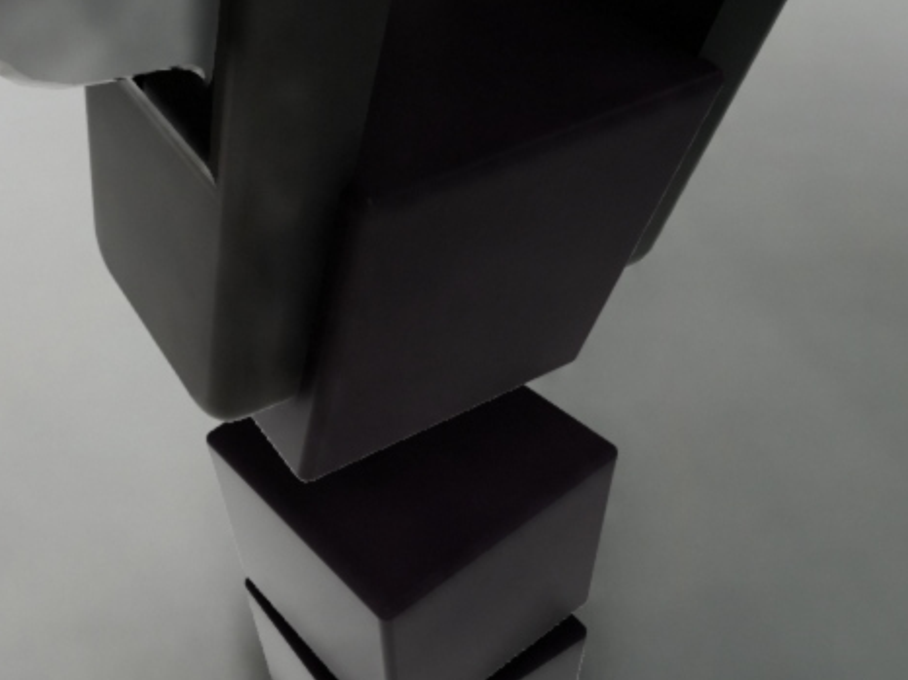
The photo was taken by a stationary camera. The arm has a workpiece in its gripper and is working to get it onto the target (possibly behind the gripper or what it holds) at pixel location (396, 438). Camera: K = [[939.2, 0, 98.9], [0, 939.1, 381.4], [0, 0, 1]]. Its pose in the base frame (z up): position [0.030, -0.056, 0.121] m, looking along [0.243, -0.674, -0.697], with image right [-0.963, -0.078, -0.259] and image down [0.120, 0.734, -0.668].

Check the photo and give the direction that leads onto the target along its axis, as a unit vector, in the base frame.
[0.00, 0.00, -1.00]
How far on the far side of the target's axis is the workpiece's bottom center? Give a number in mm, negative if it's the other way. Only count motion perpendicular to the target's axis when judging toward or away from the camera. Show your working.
Bottom at (345, 314), target at (396, 438)
Gap along the axis ≈ 13.7 mm
Pushed straight on, it lands at (356, 421)
Its miss has a component of 20.3 px away from the camera
Scale that way ≈ 8.52 px/mm
Offset = 20.3 / 8.52 = 2.4 mm
So: 2.4
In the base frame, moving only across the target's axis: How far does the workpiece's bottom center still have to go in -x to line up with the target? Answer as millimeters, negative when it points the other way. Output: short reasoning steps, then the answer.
Move right ≈ 3.3 mm, along [-1.00, 0.05, 0.00]
Move away from the camera ≈ -2.4 mm, along [-0.05, -1.00, 0.00]
x: 3.3 × -1.0 + -2.4 × -0.05 = -3.2 mm
So: 3.2
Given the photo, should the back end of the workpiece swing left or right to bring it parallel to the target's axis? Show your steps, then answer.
Bottom at (345, 314)
20 mm back along its center line: (394, 103)
If it were straight, that would be at (322, 101)
The difference has a component of 71.6 px right
At about 15.71 px/mm, that's 71.6 / 15.71 = 4.6 mm
Its back end leans asin(4.6 / 20) = 13° that way, so its bottom points left
So: Left
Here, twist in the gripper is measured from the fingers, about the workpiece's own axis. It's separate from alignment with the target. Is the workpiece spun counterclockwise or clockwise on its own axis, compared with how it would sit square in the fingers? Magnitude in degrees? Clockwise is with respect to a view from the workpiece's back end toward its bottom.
Counterclockwise, 1°
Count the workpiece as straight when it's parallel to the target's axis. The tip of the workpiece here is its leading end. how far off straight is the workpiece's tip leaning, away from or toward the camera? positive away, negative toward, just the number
+2°
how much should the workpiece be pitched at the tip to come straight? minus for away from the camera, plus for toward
+2°
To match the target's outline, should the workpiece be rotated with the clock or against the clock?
against
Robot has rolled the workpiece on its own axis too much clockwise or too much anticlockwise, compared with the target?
clockwise
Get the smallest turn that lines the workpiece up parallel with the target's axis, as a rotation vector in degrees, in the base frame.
[3, 13, 0]
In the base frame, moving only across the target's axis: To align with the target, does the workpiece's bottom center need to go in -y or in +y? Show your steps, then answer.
Move right ≈ 3.3 mm, along [-1.00, 0.05, 0.00]
Move away from the camera ≈ -2.4 mm, along [-0.05, -1.00, 0.00]
y: 3.3 × 0.05 + -2.4 × -1.0 = 2.6 mm
So: +y
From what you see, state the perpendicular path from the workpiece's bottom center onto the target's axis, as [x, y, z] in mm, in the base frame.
[-3.2, 2.6, 0.0]
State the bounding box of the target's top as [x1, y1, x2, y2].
[199, 299, 626, 622]
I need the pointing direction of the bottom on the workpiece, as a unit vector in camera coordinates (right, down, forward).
[0.04, 0.64, 0.77]
